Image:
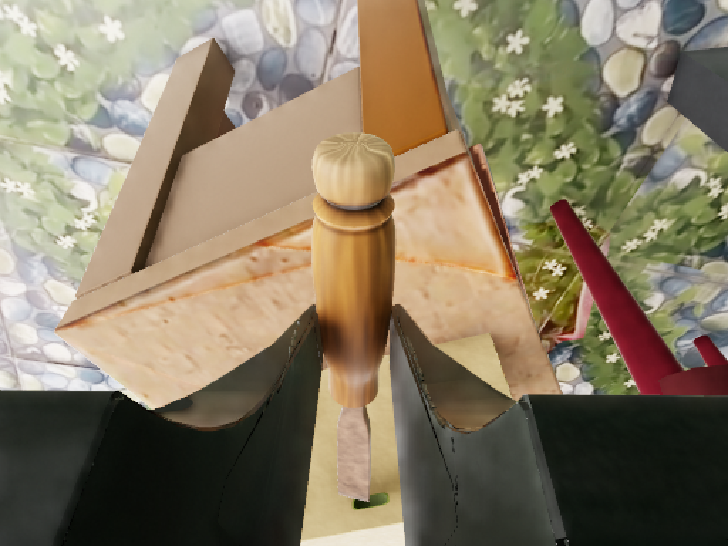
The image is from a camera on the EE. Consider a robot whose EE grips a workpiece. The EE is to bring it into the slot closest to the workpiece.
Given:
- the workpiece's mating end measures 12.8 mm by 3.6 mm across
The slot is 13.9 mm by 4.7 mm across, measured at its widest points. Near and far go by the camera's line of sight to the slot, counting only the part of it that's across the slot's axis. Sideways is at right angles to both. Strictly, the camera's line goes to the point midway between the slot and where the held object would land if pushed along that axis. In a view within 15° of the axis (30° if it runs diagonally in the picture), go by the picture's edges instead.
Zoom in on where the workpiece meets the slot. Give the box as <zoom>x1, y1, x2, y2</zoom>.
<zoom>270, 396, 420, 546</zoom>
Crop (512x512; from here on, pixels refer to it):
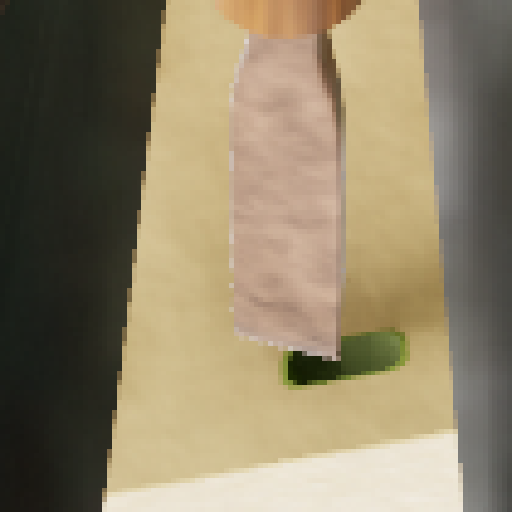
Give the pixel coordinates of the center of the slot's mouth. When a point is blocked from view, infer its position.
(343, 358)
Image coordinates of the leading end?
(287, 346)
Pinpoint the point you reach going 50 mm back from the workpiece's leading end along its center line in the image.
(289, 105)
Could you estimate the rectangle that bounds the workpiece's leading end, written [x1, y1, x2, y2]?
[236, 330, 339, 362]
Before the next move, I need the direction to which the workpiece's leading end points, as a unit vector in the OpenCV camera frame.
[-0.02, 0.77, 0.64]
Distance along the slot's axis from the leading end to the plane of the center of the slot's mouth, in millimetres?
4.2 mm
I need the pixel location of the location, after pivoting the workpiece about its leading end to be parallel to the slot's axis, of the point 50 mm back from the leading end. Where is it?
(156, 118)
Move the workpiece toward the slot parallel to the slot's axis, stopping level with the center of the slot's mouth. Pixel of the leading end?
(296, 362)
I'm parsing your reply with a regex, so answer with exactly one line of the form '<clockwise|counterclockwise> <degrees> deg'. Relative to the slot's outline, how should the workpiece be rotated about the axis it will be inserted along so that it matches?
counterclockwise 17 deg
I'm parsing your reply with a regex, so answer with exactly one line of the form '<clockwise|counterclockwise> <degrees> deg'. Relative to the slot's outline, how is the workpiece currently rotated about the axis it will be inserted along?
clockwise 17 deg
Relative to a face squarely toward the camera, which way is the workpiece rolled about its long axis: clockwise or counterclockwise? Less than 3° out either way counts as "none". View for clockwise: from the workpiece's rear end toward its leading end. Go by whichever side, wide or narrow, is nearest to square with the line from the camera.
Clockwise
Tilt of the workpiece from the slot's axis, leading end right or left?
Left
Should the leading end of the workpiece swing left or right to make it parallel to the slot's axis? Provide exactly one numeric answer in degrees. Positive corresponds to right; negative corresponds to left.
+14
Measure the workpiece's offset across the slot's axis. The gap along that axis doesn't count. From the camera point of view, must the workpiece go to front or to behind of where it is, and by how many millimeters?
To front, 3.0 mm
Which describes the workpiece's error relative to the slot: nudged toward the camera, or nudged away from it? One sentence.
It's nudged away from the camera.
